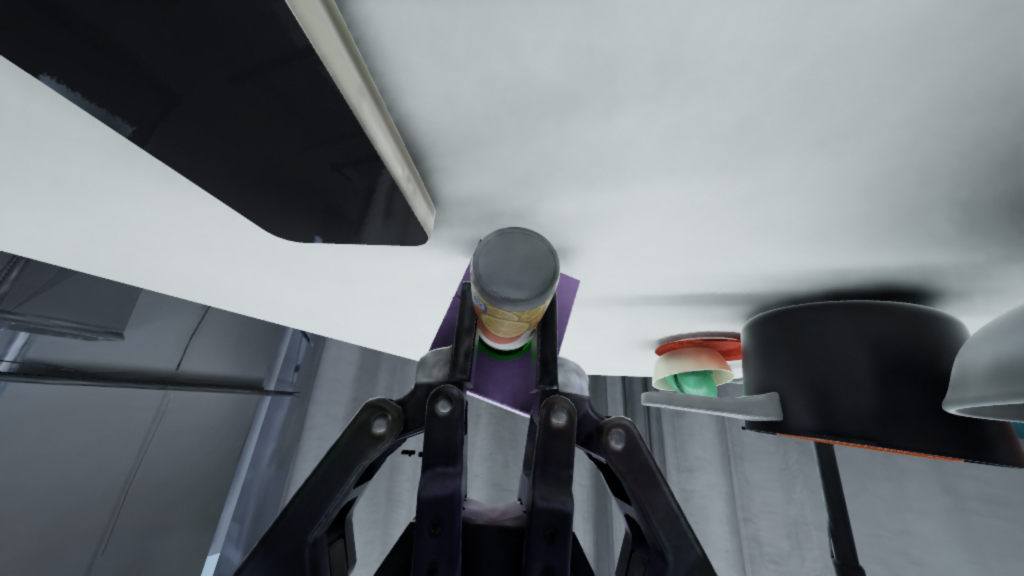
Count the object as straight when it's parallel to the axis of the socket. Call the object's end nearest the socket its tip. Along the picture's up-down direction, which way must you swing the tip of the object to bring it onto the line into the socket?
Upward

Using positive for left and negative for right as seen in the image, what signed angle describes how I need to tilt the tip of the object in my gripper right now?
6.0°

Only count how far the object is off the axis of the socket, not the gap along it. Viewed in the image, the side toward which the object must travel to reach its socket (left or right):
Right

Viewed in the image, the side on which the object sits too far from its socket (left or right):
Left
